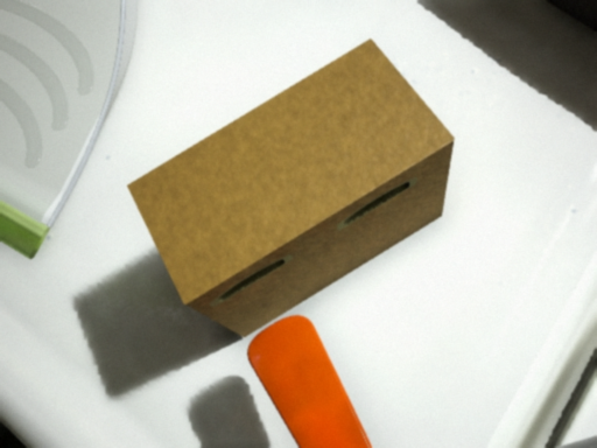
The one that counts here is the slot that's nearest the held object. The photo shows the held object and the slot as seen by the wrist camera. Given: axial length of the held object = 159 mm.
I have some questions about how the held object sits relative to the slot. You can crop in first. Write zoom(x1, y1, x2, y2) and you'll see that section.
zoom(170, 148, 470, 448)
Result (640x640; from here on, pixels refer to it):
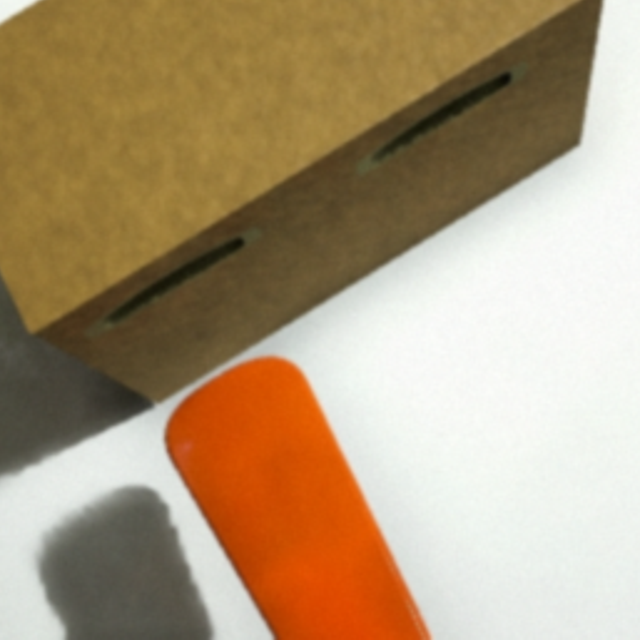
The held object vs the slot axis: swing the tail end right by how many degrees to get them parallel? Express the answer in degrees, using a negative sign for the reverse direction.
1
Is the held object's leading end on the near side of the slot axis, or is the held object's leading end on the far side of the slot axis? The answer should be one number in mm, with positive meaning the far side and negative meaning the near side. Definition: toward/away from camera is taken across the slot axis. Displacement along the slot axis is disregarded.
10.5
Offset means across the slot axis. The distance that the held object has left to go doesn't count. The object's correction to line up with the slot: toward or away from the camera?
Toward
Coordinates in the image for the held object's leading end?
(216,377)
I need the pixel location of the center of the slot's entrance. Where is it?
(171,281)
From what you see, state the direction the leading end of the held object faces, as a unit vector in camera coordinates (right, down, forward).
[-0.47, -0.79, 0.39]
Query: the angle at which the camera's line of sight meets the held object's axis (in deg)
75
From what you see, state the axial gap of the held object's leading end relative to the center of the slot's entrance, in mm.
12.5
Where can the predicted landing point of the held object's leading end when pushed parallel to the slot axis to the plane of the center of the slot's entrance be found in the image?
(178,306)
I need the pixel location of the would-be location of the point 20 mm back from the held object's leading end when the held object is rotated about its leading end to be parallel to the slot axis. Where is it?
(283,499)
